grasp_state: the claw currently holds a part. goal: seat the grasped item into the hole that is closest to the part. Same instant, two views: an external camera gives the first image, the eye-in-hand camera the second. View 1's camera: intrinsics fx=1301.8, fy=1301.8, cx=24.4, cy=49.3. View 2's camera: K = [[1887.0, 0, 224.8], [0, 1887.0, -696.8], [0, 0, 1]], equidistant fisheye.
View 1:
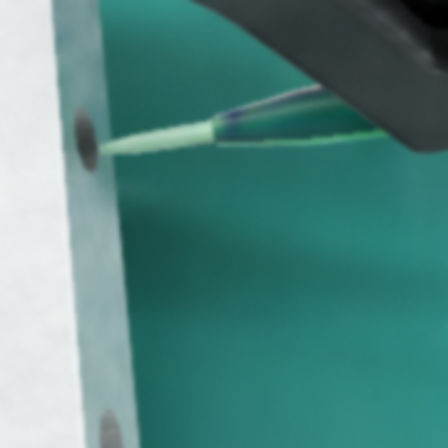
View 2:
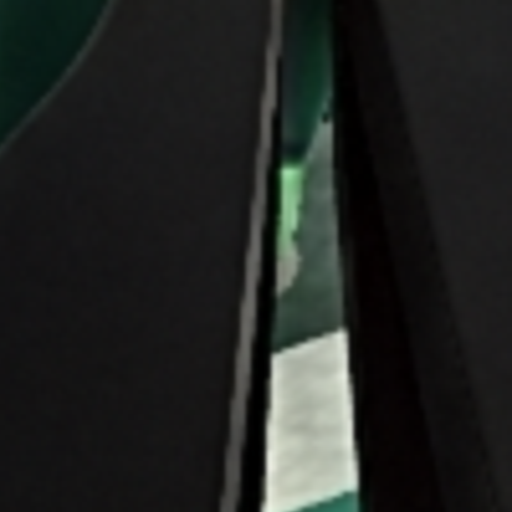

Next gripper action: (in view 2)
Move the part 2.4 mm to the left. Then guide it straight in.
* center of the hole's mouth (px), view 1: [86, 140]
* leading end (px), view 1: [101, 149]
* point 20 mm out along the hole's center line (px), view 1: [258, 107]
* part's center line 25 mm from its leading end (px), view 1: [326, 113]
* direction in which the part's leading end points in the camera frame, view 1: [-0.93, 0.18, 0.31]
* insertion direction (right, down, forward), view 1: [-0.92, 0.20, 0.33]
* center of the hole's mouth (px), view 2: [246, 259]
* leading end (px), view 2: [280, 253]
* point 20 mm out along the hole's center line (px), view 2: [256, 106]
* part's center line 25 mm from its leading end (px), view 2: [297, 40]
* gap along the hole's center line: 2.2 mm
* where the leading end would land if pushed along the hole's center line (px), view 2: [279, 267]
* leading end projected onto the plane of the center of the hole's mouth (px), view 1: [82, 152]

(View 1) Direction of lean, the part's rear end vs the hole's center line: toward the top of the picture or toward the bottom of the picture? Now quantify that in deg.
down, 1°

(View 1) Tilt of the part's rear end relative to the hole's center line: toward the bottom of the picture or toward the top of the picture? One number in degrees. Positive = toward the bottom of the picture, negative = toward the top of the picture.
1
